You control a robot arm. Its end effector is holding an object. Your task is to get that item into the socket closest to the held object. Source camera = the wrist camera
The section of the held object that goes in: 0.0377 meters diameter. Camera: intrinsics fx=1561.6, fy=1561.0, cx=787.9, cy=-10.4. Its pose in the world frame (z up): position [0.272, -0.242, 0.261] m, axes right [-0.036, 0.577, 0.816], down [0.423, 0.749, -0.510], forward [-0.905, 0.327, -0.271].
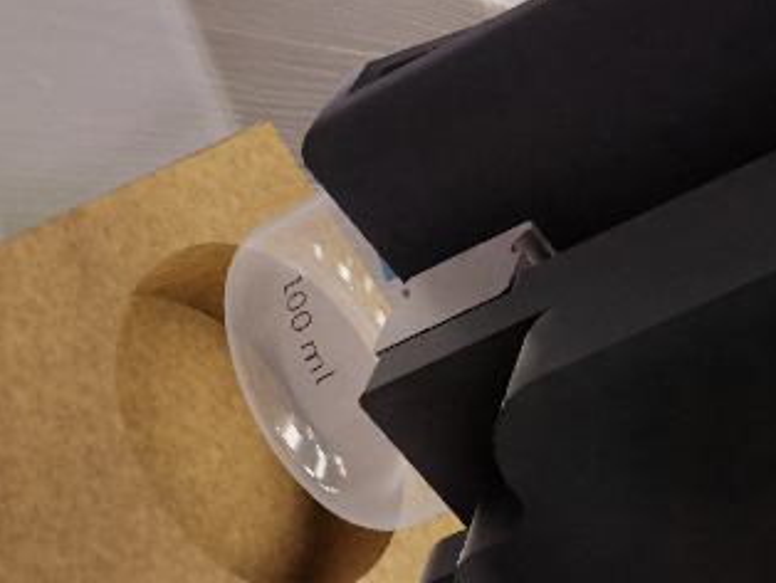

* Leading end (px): [327, 378]
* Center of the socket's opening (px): [272, 410]
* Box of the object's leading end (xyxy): [215, 231, 425, 536]
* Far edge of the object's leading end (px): [391, 338]
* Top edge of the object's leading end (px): [251, 233]
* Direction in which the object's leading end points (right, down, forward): [-0.86, 0.49, 0.13]
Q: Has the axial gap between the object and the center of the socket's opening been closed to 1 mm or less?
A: No
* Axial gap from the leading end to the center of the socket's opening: 9.9 mm
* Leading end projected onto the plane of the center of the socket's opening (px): [262, 417]
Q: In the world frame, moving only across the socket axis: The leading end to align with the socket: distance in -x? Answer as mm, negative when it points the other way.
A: 1.7
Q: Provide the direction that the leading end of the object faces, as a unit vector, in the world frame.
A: [0.12, -0.09, -0.99]
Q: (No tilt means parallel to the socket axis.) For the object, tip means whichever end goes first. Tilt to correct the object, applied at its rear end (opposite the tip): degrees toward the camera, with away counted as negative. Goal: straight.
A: 8°
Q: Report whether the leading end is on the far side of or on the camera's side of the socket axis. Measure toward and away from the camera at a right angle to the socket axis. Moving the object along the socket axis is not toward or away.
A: Camera's side
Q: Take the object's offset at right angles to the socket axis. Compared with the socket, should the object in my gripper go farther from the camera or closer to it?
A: It should go farther from the camera.
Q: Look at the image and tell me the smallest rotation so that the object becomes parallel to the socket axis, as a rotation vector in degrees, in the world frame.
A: [5, 7, 0]
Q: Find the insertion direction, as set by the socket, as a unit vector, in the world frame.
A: [0.00, 0.00, -1.00]
